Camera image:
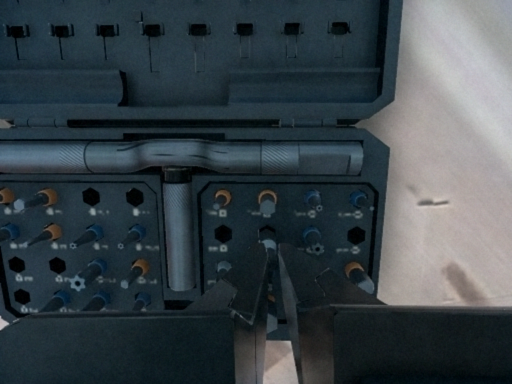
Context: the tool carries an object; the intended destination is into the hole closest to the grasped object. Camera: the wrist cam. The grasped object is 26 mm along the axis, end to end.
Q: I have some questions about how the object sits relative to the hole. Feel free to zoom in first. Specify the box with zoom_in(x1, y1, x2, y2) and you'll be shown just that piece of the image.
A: zoom_in(200, 200, 300, 300)
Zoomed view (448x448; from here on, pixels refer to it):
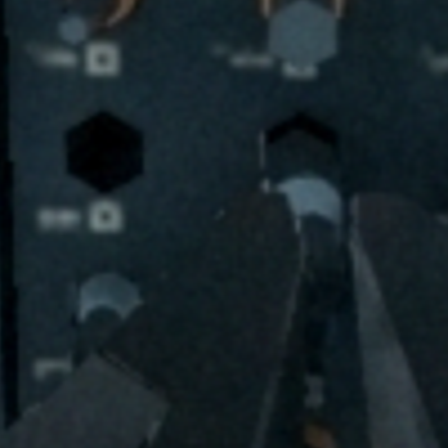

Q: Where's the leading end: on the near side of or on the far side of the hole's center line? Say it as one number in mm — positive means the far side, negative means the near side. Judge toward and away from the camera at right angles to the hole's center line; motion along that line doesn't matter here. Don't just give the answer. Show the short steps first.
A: Leading end at [297, 163], hole at [301, 154]
Gap along the axis ≈ 0.6 mm
Pushed straight in, it lands at [297, 160]
Its miss has a component of 5.8 px to the far side
Scale that way ≈ 10.51 px/mm
Offset = 5.8 / 10.51 = 0.6 mm
Final answer: 0.6

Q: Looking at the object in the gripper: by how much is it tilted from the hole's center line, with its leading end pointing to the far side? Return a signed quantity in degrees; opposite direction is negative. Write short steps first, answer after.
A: If it were straight, the object would be seen about 20° from end-on
It's seen about 25° from end-on
Its rear end leans 25 - 20 = 5° to the far side, so its leading end points to the near side
Final answer: -5

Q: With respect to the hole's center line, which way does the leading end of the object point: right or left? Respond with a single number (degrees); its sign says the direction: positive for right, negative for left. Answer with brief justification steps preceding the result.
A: Leading end at [297, 163]
20 mm back along its center line: [315, 273]
If it were straight, that would be at [297, 253]
The difference has a component of 18.0 px right
At about 13.27 px/mm, that's 18.0 / 13.27 = 1.4 mm
Its rear end leans asin(1.4 / 20) = 4° that way, so its leading end points left
Final answer: -4
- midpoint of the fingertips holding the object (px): [311, 270]
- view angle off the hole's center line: 19 degrees
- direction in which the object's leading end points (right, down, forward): [-0.03, -0.27, 0.96]
